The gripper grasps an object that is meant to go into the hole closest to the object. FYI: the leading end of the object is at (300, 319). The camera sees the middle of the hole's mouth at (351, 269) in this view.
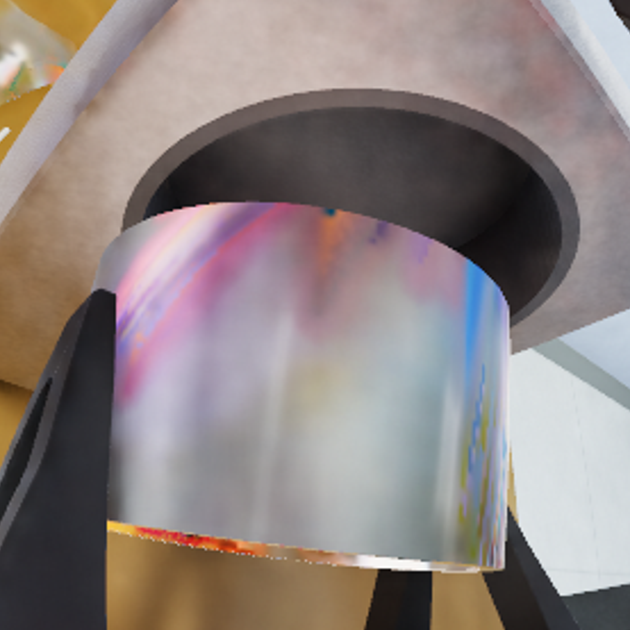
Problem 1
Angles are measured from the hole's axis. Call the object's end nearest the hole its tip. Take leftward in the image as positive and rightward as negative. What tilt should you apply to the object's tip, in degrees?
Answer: 6°
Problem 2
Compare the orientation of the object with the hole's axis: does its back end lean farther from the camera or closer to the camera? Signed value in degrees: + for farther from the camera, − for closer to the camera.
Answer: 7
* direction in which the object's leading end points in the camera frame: [0.09, -0.92, 0.37]
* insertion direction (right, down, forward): [-0.02, -0.88, 0.48]
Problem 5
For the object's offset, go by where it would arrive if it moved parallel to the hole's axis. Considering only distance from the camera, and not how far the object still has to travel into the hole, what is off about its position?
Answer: It is too far from the camera
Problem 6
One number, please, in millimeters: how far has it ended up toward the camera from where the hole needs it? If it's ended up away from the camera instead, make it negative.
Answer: -7.4 mm
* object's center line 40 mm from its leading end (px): (275, 516)
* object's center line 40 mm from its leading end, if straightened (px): (298, 513)
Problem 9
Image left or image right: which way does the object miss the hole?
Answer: Image left
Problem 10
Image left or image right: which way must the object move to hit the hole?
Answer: Image right
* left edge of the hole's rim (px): (145, 272)
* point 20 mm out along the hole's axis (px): (354, 358)
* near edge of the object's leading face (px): (285, 203)
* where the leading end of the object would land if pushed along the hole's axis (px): (301, 290)
